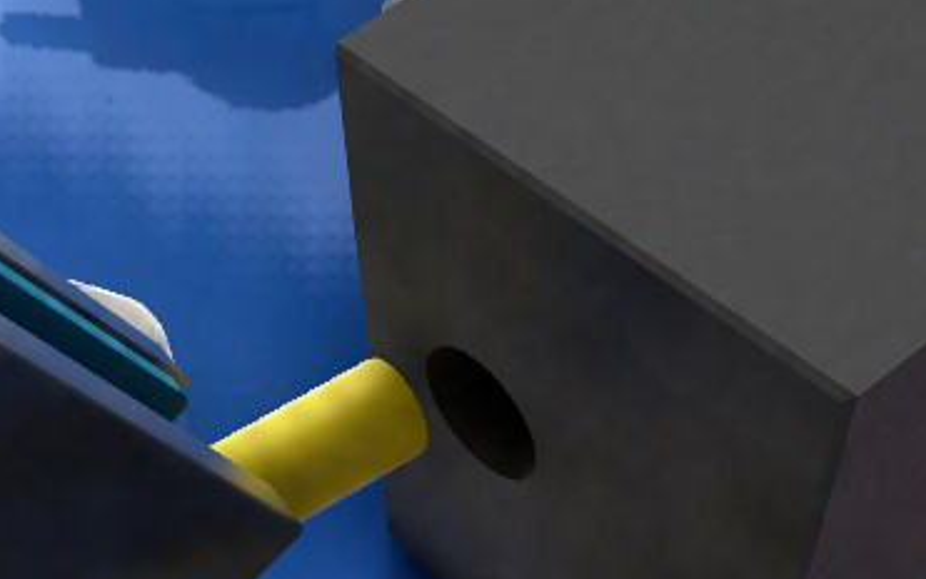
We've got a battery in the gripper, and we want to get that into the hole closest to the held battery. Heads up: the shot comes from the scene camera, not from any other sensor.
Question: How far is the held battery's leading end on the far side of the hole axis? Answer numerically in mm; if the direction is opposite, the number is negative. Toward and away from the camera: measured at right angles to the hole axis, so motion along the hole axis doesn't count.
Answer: 4.8
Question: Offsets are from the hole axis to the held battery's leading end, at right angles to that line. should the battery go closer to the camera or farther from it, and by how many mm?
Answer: closer to the camera, 4.8 mm
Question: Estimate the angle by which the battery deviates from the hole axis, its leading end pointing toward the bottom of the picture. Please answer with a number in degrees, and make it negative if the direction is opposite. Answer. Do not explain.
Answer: 6.1
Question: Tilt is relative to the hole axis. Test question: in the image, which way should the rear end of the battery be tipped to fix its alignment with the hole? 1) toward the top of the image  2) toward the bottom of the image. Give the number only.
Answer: 2
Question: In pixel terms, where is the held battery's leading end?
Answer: [398, 404]
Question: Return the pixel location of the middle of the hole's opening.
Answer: [479, 414]
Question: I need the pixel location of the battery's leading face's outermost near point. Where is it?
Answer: [415, 391]
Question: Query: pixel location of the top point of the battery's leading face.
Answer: [371, 357]
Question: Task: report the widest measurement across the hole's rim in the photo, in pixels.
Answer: 160
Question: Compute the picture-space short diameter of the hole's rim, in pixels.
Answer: 67
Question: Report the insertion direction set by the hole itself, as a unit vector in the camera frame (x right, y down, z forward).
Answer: [0.80, -0.57, 0.20]
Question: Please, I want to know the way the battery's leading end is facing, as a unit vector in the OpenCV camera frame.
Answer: [0.86, -0.48, 0.19]
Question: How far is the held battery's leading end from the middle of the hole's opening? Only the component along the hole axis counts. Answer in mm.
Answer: 3.9 mm
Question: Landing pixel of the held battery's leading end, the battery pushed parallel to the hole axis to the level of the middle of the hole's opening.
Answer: [430, 381]
